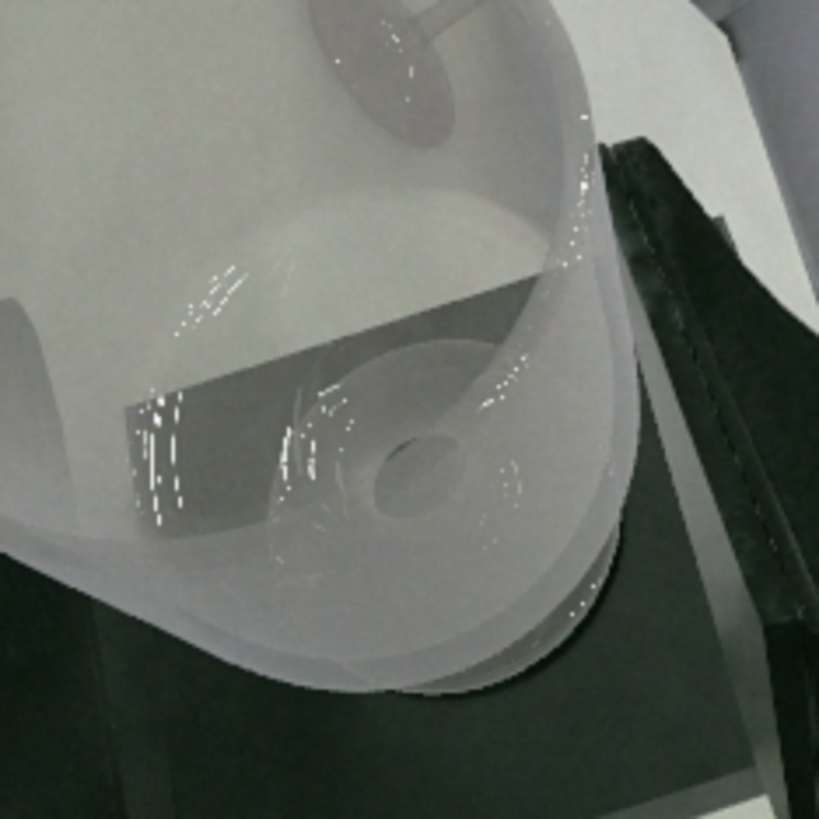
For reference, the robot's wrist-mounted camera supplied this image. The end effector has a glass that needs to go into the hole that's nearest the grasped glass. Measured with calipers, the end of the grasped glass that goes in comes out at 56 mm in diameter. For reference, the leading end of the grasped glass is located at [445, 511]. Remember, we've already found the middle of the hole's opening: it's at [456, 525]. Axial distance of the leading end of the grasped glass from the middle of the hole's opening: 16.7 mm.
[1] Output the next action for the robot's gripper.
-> Swing the glass's tail end 3 degrees up in the image, pivoting on its leading end. Shift the glass 2.0 mm left and 3.0 mm up in the image. Then slide it straight in.
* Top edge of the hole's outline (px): [462, 370]
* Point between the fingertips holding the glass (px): [331, 300]
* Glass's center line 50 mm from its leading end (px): [370, 410]
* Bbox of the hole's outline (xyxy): [292, 370, 624, 700]
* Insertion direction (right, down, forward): [0.14, 0.48, 0.87]
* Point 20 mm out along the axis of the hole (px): [429, 487]
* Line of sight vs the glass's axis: 18 degrees
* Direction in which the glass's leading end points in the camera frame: [0.11, 0.43, 0.90]
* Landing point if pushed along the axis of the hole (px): [466, 542]
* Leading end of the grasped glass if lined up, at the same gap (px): [434, 493]
